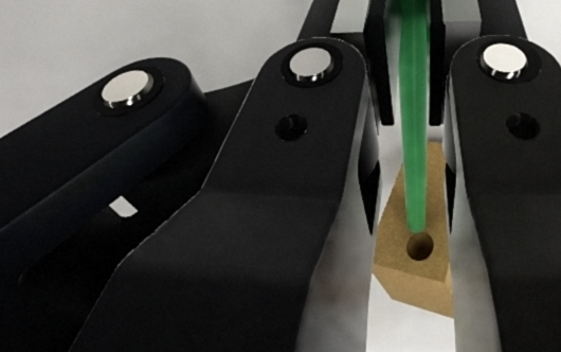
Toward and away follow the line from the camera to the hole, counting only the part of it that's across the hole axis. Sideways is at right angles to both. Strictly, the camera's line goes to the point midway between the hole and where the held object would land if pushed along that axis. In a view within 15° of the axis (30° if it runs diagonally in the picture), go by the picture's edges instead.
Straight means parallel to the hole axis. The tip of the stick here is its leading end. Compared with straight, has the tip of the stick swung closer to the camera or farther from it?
farther

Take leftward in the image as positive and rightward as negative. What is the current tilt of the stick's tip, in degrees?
11°

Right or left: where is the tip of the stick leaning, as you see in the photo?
left

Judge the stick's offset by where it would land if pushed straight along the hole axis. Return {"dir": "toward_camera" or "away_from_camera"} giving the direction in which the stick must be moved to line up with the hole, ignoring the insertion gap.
{"dir": "toward_camera"}
